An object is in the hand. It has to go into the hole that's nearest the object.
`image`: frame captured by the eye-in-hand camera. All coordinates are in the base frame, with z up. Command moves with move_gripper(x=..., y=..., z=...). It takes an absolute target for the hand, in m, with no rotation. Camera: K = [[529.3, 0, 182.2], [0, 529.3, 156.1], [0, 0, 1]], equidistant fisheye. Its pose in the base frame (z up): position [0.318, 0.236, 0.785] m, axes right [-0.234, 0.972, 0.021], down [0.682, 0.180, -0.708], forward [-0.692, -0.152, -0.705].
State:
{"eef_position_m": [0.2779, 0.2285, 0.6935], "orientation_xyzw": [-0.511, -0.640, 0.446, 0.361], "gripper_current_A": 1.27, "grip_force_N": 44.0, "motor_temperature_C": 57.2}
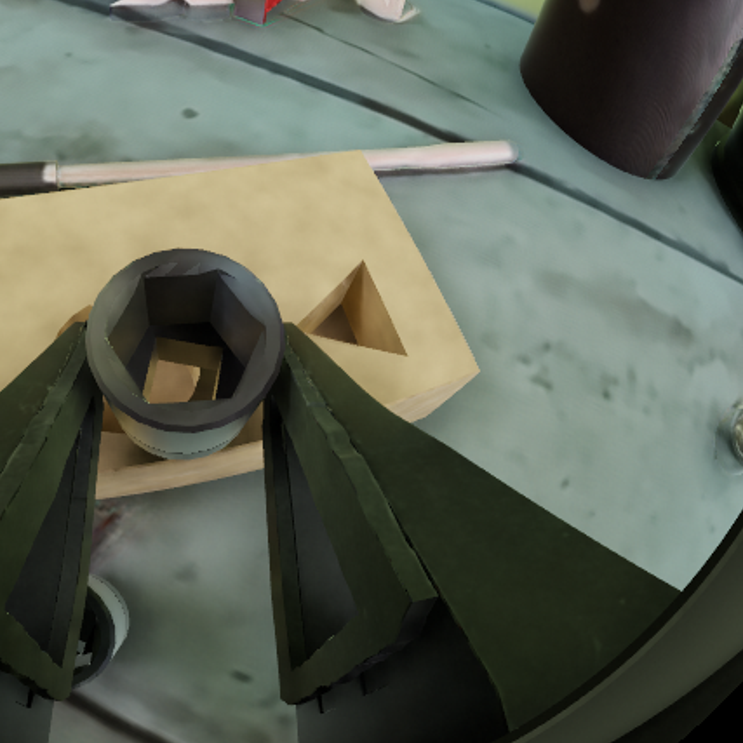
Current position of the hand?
[0.2779, 0.2285, 0.6935]
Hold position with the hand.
move_gripper(x=0.2779, y=0.2285, z=0.6935)
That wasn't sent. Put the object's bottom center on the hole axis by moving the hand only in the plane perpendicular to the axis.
move_gripper(x=0.2722, y=0.2140, z=0.6935)
